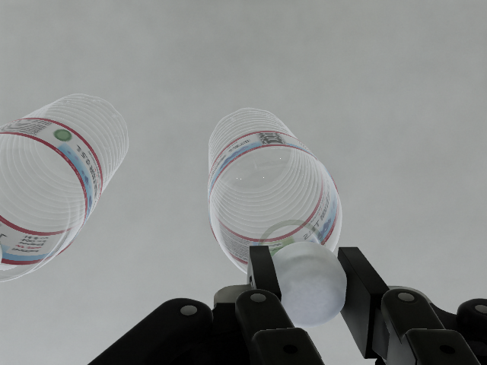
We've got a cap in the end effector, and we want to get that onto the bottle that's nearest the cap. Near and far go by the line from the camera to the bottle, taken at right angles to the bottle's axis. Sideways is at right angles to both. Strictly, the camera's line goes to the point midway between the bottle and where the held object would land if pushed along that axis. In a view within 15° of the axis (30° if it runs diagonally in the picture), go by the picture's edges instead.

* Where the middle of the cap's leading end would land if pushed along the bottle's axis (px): x=299, y=269
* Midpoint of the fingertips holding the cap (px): x=300, y=270
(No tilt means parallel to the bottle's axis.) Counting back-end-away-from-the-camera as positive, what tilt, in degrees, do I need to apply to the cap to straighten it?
5 degrees
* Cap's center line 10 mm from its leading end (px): x=308, y=291
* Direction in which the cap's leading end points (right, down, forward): [-0.05, -0.24, 0.97]
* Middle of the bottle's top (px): x=296, y=265
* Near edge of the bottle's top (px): x=286, y=240
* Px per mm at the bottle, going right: 2.7
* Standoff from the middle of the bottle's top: 6 mm
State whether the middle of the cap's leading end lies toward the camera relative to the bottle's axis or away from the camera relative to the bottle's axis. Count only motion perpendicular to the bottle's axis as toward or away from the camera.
Away
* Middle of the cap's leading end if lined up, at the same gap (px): x=299, y=274
